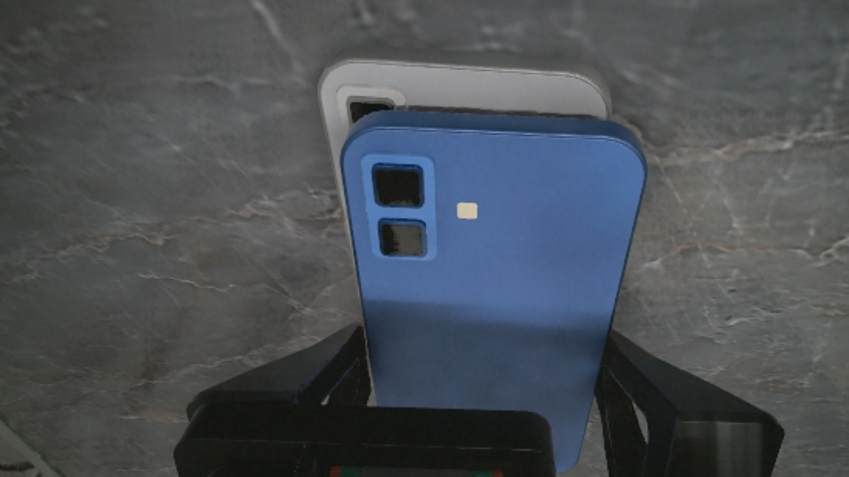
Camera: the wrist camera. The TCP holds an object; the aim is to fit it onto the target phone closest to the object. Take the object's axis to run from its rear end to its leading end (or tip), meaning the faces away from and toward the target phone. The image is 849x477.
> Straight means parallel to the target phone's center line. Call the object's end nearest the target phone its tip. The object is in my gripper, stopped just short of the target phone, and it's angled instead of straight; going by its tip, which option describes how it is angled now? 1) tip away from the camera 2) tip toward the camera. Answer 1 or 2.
1

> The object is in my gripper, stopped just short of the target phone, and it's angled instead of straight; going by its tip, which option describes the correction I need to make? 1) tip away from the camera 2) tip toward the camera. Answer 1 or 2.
2

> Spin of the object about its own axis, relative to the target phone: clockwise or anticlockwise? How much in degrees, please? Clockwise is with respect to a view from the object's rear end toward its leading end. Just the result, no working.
0.8 deg clockwise

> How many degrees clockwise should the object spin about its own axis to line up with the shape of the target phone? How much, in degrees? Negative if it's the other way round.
-0.8

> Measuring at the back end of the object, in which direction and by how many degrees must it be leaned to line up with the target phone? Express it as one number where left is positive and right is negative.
+3.5°

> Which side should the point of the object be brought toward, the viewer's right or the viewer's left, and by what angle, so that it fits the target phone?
The viewer's right, 3.5°

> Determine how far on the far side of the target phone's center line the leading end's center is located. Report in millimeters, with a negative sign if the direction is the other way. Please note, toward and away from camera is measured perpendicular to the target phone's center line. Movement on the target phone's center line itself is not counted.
5.7

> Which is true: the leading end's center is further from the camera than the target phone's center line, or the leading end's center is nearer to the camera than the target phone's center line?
further
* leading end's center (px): (486, 327)
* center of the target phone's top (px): (464, 281)
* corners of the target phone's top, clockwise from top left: (305, 54), (620, 74), (559, 417), (377, 398)
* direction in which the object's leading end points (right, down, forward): [0.05, -0.70, 0.71]
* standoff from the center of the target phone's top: 12.0 mm
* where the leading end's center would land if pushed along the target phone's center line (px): (490, 297)
